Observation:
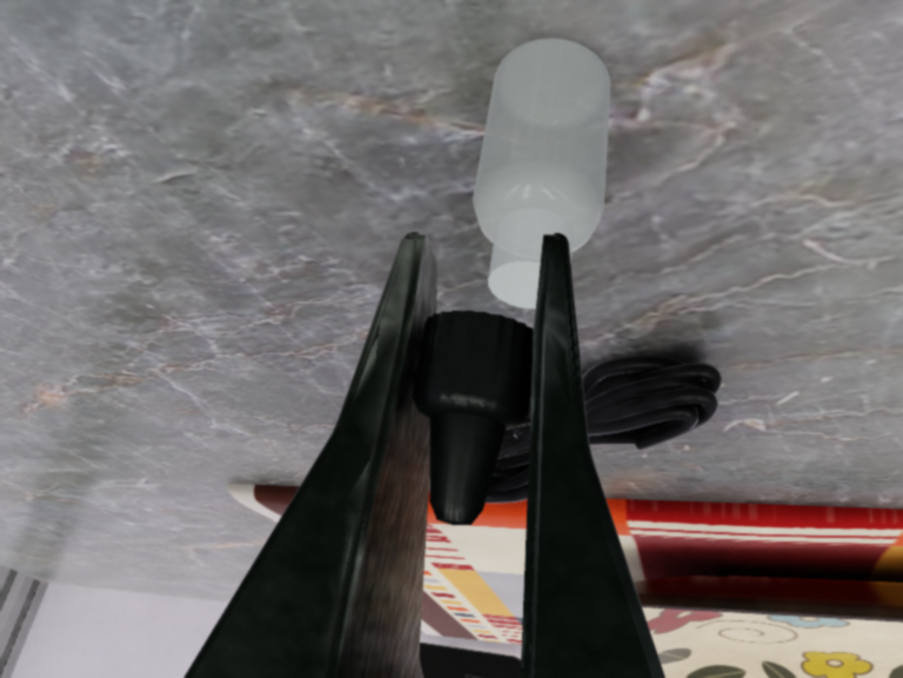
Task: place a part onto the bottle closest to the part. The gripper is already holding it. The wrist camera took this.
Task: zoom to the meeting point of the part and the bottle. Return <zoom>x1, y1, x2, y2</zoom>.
<zoom>230, 10, 760, 540</zoom>
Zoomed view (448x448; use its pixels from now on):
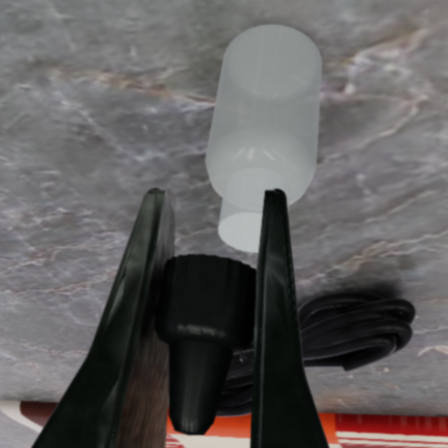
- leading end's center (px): (212, 270)
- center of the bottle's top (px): (252, 233)
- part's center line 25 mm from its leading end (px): (189, 429)
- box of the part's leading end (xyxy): [164, 253, 259, 285]
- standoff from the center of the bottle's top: 10.3 mm
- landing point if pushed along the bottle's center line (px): (220, 218)
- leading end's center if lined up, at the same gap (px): (246, 284)
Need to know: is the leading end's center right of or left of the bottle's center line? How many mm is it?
left, 5.7 mm
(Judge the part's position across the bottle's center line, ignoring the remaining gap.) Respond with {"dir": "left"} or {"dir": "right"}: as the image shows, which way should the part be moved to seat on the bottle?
{"dir": "right"}
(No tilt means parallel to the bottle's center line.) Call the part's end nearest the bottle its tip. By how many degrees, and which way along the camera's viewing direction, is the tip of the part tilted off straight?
14° toward the camera
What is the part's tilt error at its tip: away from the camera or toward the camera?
The tip is off by 14° toward the camera.
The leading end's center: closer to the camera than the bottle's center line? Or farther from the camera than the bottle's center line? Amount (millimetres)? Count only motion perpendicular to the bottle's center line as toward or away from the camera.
closer, 3.0 mm
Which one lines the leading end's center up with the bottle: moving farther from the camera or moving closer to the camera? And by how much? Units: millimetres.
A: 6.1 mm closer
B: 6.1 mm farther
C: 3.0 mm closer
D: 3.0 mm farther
D
